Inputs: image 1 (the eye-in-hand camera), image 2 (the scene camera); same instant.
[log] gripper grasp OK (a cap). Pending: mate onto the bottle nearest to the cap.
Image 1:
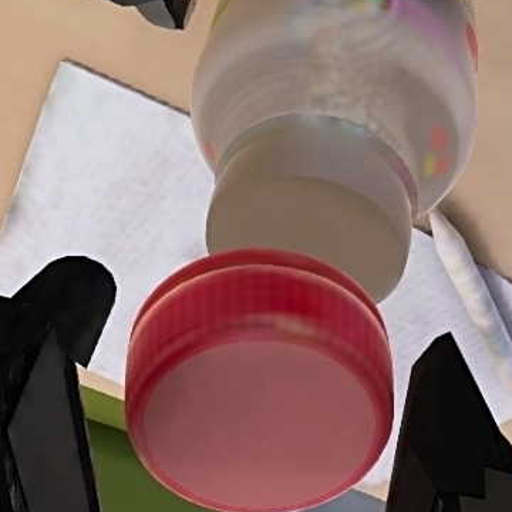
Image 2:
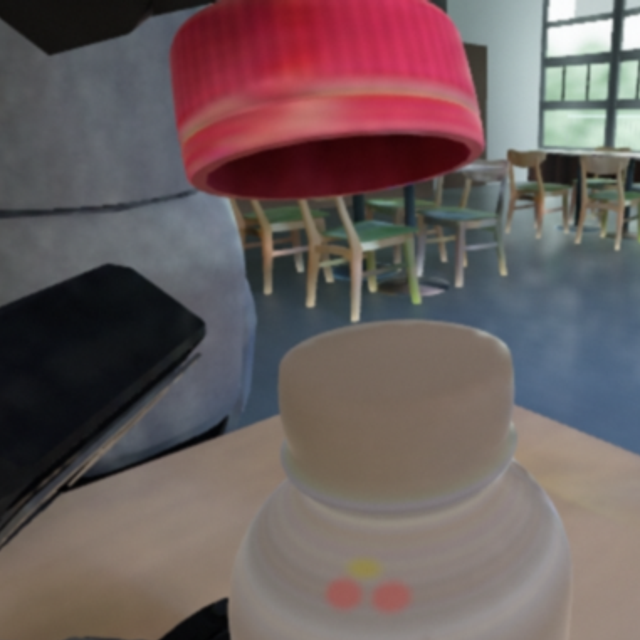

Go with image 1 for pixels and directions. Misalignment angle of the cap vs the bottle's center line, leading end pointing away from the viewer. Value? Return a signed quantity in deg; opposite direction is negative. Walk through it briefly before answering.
If it were straight, the cap would be seen about 53° from end-on
It's seen about 39° from end-on
Its rear end leans 53 - 39 = 14° toward the viewer, so its leading end points away from the viewer
Final answer: 14
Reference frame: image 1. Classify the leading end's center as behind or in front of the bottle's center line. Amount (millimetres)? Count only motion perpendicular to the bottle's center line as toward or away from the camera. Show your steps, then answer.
Image 1: leading end at [259, 356], bottle at [304, 252]
Image 2: leading end at [345, 171], bottle at [399, 354]
Let g be the gap along the axis, d the offset away from image 1's camera, and s the offset to the right in image 1
s ≈ -3.8 mm
In image 1 it looks 17.6 mm out along the axis: 0.72 g + 0.69 d + 0.01 s = 17.6
In image 2 it looks 27.1 mm out along the axis: 0.93 g - 0.21 d + 0.3 s = 27.1
Solving: g = 29.2 mm, d = -5.0 mm
Final answer: In front, 5.0 mm
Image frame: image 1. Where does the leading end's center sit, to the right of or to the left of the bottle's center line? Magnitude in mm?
Left, 3.8 mm
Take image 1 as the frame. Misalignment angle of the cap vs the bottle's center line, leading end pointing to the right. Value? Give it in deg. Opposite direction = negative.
-8
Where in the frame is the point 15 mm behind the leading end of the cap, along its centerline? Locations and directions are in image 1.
[259, 420]
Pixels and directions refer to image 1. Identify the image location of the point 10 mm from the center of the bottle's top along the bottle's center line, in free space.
[296, 292]
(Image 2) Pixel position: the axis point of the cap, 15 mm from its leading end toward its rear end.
[325, 65]
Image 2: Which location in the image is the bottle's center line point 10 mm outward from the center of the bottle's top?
[396, 296]
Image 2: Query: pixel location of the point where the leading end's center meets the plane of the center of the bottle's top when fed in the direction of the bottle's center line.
[358, 357]
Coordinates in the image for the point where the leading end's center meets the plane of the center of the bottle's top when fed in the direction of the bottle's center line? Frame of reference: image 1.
[288, 228]
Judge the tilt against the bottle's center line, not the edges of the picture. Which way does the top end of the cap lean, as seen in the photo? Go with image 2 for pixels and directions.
Left
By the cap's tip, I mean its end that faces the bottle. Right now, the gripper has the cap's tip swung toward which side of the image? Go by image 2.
Right
